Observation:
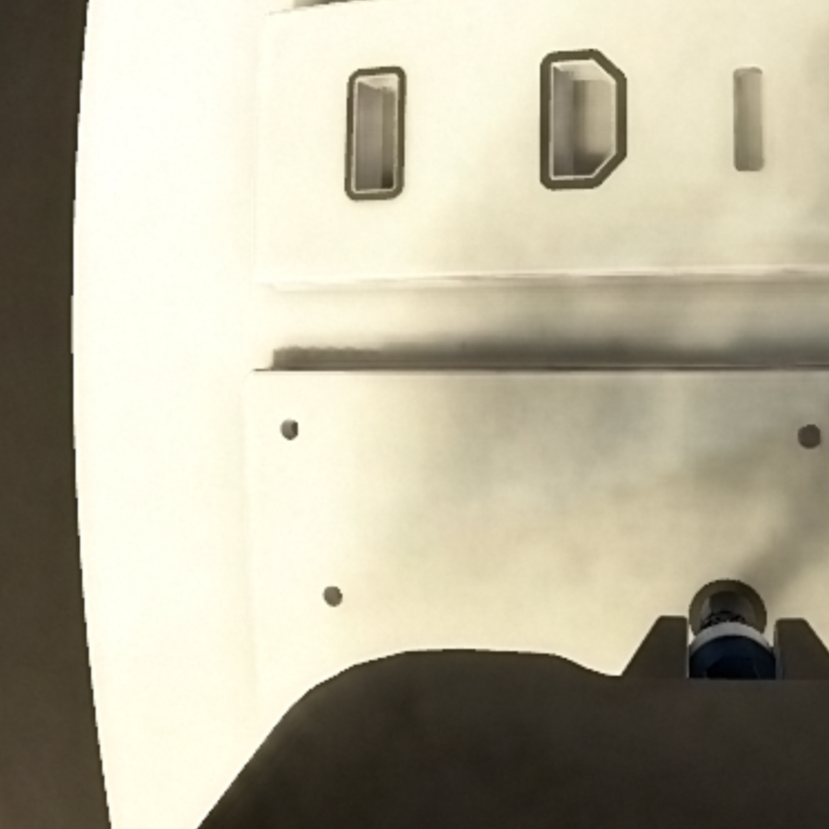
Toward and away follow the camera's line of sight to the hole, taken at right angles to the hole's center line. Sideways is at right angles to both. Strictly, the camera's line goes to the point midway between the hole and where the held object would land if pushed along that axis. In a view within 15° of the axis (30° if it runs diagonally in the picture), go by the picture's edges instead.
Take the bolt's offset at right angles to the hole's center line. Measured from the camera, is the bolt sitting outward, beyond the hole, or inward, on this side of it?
Outward
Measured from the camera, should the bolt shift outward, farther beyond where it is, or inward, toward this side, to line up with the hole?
Inward
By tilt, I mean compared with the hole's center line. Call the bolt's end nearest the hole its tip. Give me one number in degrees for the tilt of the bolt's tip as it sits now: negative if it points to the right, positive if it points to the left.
+8°
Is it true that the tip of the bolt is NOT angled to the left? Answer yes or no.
no
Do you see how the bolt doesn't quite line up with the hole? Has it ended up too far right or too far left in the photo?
It's ended up too far right.
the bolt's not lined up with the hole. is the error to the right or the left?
to the right
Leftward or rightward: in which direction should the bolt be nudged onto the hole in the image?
Leftward
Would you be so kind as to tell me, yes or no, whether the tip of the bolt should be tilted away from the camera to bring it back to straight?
No
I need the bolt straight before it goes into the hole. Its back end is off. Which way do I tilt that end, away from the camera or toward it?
Away from the camera.
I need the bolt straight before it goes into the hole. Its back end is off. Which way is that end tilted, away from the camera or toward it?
Toward the camera.
